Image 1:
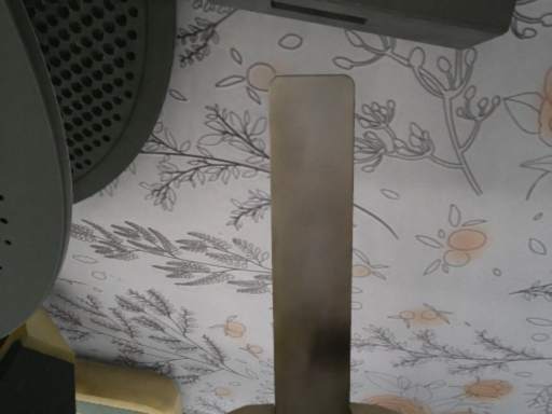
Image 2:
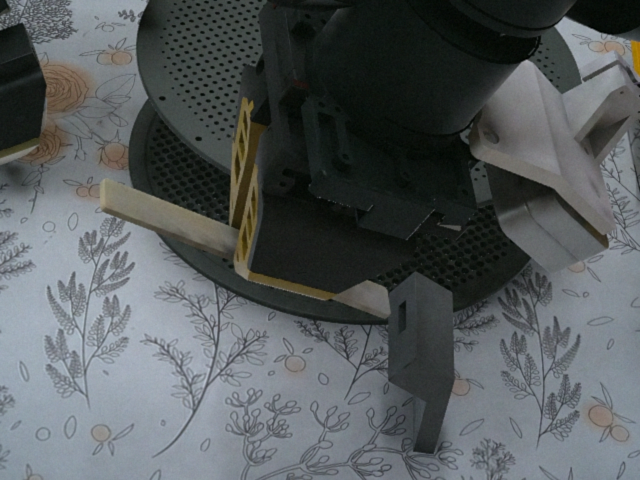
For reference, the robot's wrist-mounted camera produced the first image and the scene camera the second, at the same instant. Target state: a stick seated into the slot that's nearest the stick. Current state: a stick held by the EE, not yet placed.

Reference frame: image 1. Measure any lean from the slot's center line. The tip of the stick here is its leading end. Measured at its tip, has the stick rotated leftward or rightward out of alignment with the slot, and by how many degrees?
Leftward, 11°

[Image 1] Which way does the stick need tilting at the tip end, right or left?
Right

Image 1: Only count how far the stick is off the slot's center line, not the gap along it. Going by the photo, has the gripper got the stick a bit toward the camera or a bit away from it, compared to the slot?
A bit toward the camera, 2.7 mm.

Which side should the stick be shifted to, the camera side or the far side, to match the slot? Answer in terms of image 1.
The far side, 2.7 mm.

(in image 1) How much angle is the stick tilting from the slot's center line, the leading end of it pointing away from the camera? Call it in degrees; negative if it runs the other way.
0

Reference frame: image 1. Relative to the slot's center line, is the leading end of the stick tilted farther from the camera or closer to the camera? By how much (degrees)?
0°

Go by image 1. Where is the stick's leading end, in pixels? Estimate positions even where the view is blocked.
(311, 75)

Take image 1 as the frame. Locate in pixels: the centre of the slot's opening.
(318, 13)

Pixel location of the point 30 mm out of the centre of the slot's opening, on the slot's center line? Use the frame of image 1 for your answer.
(284, 192)

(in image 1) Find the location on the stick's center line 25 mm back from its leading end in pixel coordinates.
(311, 226)

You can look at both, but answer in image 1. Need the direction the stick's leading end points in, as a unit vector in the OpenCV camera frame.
[-0.02, -0.98, -0.20]

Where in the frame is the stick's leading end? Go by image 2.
(387, 303)

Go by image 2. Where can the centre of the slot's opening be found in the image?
(402, 317)

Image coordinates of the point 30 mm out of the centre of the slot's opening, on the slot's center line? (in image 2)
(342, 283)

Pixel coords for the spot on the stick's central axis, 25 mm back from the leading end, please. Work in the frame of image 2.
(337, 284)

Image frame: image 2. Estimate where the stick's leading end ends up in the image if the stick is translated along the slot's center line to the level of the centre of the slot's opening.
(406, 314)

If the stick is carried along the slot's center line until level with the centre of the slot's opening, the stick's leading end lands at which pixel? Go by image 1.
(323, 10)
